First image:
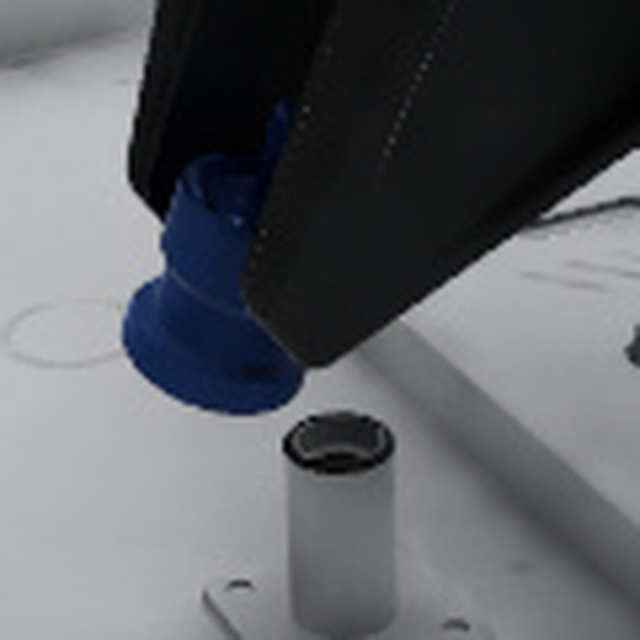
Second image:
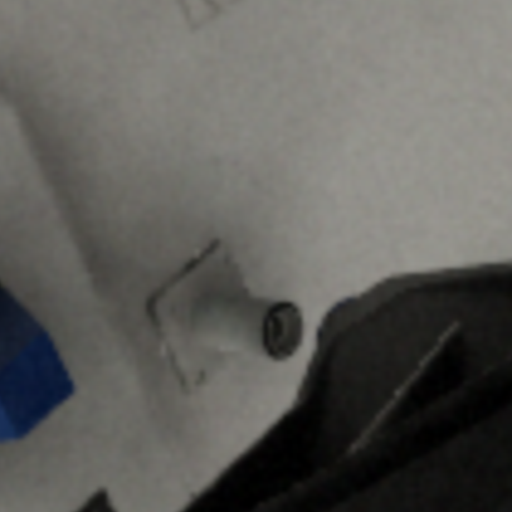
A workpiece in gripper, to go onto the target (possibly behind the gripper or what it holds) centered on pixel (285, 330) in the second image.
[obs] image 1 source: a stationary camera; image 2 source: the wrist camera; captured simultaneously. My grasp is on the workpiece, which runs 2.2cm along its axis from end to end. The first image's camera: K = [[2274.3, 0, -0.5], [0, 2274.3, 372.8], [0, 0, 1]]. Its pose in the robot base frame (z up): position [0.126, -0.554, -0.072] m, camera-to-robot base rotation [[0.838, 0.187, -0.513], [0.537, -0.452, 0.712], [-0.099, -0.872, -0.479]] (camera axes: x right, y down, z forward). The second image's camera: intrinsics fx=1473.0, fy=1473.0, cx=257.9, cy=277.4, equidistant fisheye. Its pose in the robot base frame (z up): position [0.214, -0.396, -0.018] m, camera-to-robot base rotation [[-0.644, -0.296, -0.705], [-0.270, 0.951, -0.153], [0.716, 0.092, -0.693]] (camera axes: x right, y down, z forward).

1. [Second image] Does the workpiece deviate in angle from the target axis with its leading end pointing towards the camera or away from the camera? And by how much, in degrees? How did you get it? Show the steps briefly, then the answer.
Leading end at (357, 343)
10 mm back along its center line: (391, 350)
If it were straight, that would be at (410, 352)
The difference has a component of 15.5 px towards the camera
At about 4.37 px/mm, that's 15.5 / 4.37 = 3.5 mm
Its tail end leans asin(3.5 / 10) = 20° that way, so its leading end points away from the camera
Final answer: 20° away

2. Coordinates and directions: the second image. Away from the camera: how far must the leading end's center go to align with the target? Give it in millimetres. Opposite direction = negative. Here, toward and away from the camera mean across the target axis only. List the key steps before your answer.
The second image: leading end at (357, 343), target at (285, 330)
The first image: leading end at (209, 360), target at (338, 438)
Let g be the gap along the axis, d the offset away from the second image's camera, and s the offset downward in the second image
s ≈ 0.2 mm
In the second image it looks 10.7 mm out along the axis: 0.74 g + 0.68 d = 10.7
In the first image it looks -9.4 mm across the axis (right is positive): -0.96 d + 0.28 s = -9.4
Solving: g = 5.4 mm, d = 9.8 mm
Final answer: -9.8

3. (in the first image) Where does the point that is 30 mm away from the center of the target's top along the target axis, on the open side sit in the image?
(327, 62)

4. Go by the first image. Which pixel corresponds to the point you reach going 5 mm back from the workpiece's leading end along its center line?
(229, 306)

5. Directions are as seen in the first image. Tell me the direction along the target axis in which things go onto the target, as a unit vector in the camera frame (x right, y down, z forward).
[0.10, 0.87, 0.48]

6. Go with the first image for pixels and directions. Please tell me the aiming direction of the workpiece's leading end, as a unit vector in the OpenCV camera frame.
[-0.24, 0.79, 0.57]

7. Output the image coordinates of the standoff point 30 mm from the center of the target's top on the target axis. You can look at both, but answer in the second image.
(453, 357)

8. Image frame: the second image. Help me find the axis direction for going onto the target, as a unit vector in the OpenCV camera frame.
[-0.72, -0.09, 0.69]

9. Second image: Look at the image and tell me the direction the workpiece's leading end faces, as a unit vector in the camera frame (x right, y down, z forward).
[-0.43, -0.06, 0.90]

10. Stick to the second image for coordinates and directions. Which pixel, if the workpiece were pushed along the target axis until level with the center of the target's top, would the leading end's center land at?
(329, 339)

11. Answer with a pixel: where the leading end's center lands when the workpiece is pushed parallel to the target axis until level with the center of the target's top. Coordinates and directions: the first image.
(213, 421)
